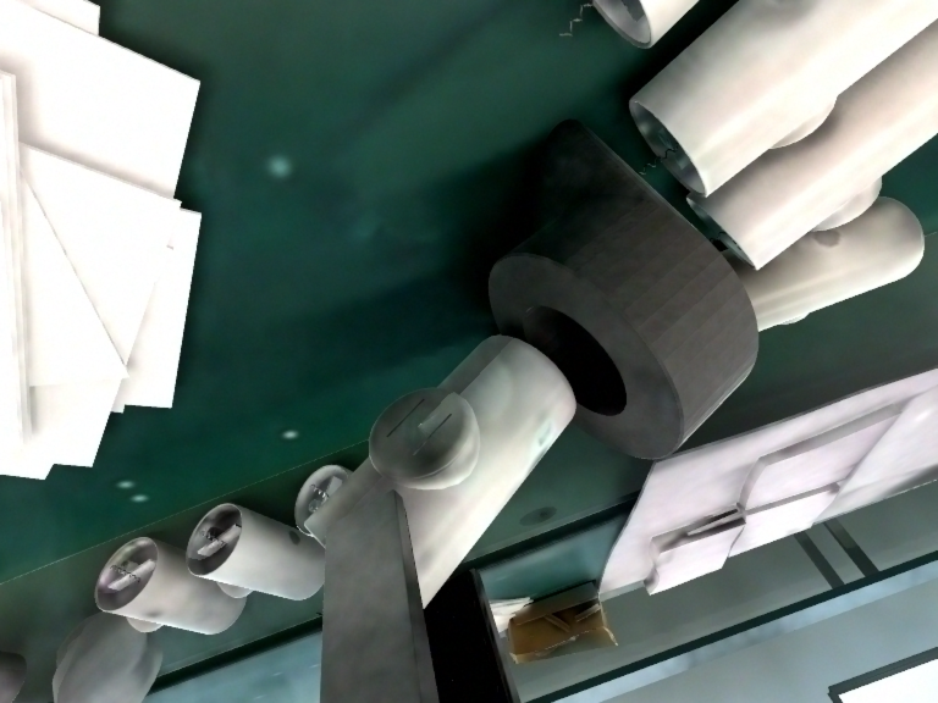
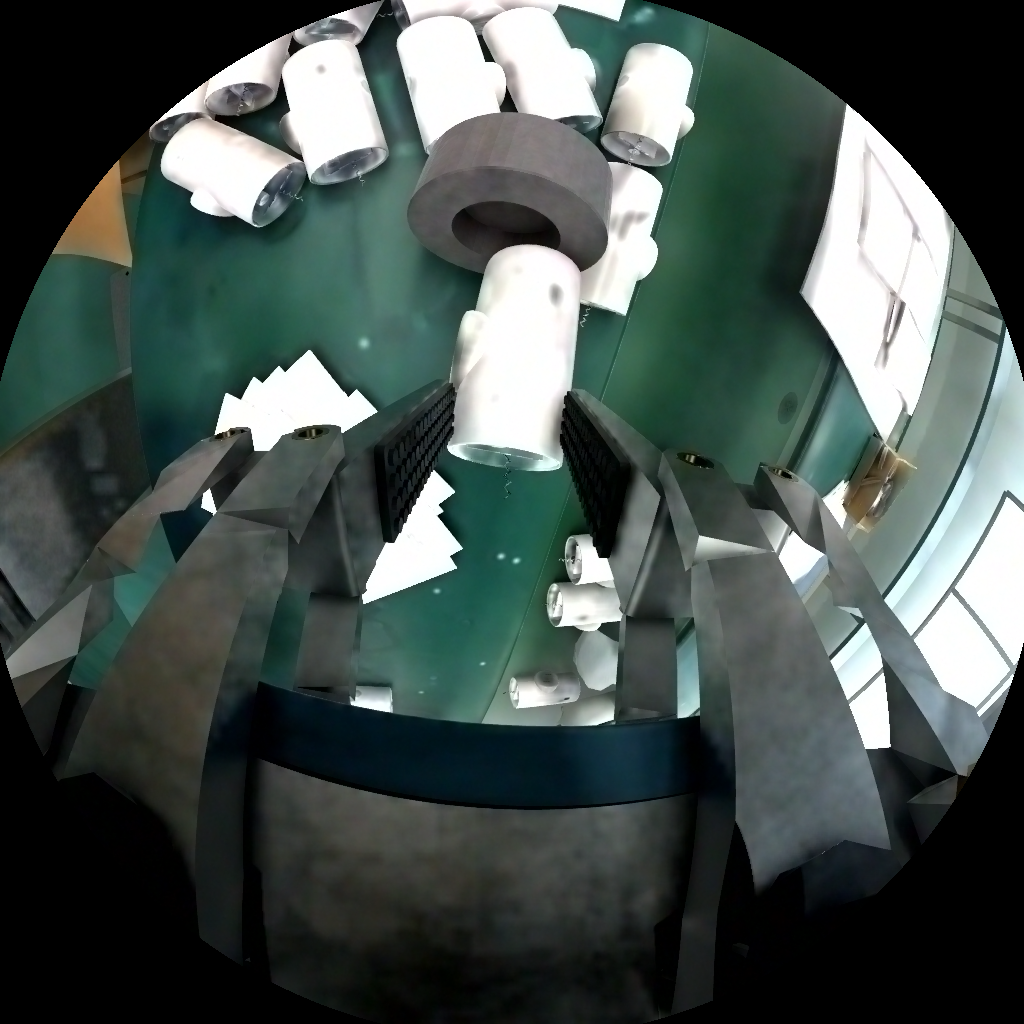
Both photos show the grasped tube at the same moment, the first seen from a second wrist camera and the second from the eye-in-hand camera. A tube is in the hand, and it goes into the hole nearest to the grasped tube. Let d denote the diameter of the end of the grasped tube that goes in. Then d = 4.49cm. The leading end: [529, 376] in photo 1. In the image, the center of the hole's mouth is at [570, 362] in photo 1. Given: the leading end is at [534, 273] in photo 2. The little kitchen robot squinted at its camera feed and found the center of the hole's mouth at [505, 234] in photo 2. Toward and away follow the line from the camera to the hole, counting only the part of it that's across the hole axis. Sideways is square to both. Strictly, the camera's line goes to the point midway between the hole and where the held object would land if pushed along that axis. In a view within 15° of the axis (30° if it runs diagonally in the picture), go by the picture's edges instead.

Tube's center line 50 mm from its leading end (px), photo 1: [444, 473]
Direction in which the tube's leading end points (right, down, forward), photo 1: [0.64, -0.65, 0.42]
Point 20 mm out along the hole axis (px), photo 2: [496, 272]
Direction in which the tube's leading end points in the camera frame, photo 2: [0.15, -0.99, 0.05]
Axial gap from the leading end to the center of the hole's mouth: 4 mm
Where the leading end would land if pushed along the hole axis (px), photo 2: [535, 265]
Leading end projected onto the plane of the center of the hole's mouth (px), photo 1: [537, 369]

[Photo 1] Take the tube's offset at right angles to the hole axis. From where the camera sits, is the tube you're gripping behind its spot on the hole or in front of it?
Behind

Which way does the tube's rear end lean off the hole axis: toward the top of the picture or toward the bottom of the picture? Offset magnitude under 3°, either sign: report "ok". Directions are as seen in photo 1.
Down

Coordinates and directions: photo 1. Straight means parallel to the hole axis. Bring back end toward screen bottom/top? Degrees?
Toward screen top, 8°

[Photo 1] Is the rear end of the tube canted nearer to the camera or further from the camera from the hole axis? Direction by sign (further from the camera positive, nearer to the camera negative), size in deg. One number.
-7

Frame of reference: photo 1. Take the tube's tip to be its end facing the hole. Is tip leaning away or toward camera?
away

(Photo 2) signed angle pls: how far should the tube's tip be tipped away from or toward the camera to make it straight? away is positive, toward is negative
-10°
